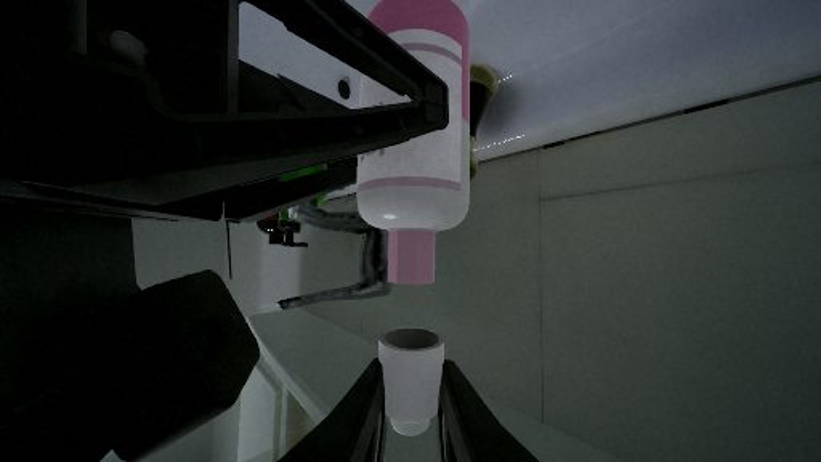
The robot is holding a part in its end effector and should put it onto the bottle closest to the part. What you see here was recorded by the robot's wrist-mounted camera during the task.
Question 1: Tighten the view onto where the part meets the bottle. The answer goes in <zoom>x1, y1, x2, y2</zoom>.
<zoom>270, 222, 510, 462</zoom>
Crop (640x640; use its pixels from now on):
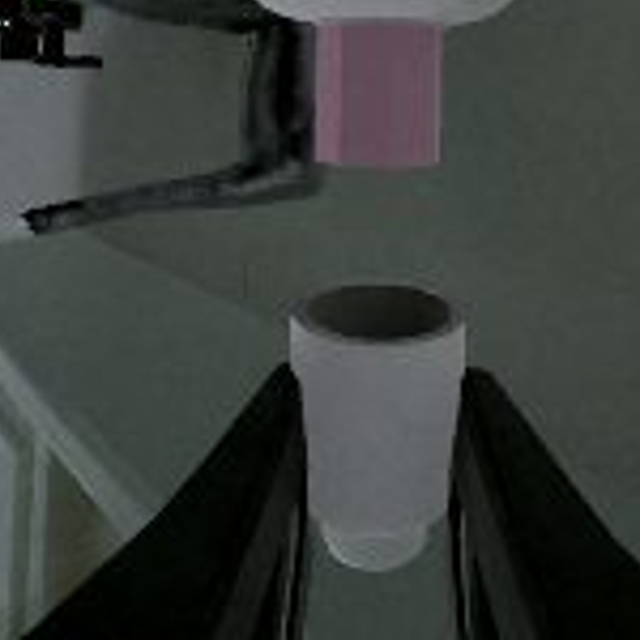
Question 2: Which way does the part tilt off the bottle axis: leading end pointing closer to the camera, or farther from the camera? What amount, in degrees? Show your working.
Leading end at (378, 308)
20 mm back along its center line: (375, 459)
If it were straight, that would be at (376, 460)
The difference has a component of 1.1 px farther from the camera
At about 4.46 px/mm, that's 1.1 / 4.46 = 0.2 mm
Its back end leans asin(0.2 / 20) = 1° that way, so its leading end points closer to the camera
Answer: Closer, 1°
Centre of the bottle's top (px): (378, 159)
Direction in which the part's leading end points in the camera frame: [0.02, -1.00, 0.05]
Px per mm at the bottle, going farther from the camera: 1.0
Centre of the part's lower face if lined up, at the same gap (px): (375, 296)
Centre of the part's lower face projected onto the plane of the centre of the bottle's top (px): (381, 163)
